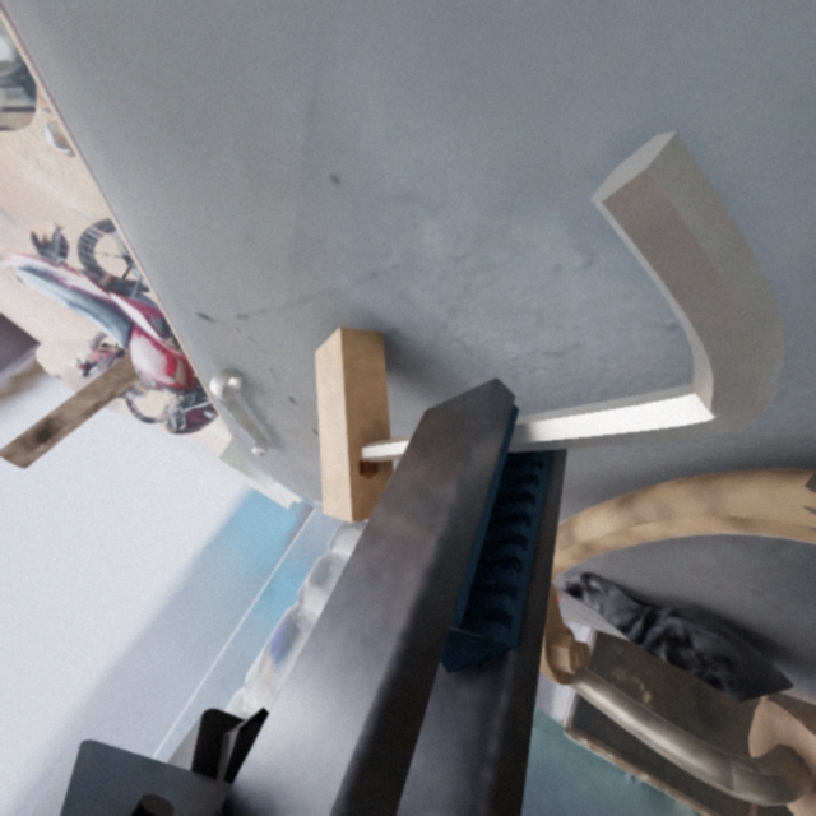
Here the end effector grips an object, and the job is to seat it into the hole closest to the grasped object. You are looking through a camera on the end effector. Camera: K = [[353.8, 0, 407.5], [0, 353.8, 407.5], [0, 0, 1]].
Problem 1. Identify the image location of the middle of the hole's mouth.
(368, 467)
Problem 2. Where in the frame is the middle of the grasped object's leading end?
(369, 452)
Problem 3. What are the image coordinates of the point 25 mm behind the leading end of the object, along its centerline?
(401, 447)
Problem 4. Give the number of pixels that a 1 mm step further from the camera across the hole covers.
2.4
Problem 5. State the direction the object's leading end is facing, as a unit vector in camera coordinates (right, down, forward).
[-0.50, 0.17, 0.85]
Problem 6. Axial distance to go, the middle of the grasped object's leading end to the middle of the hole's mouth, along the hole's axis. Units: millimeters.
3.3 mm
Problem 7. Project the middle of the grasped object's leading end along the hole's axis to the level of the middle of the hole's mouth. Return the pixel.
(366, 452)
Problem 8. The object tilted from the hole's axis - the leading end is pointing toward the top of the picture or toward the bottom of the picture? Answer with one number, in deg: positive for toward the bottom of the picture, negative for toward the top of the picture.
1
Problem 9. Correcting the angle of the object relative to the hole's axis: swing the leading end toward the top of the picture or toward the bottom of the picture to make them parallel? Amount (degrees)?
1 degree up
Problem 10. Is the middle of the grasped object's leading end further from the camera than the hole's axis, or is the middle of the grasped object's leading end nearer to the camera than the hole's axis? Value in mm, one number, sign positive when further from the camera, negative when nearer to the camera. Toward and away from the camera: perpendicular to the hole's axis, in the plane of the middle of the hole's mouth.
-0.8
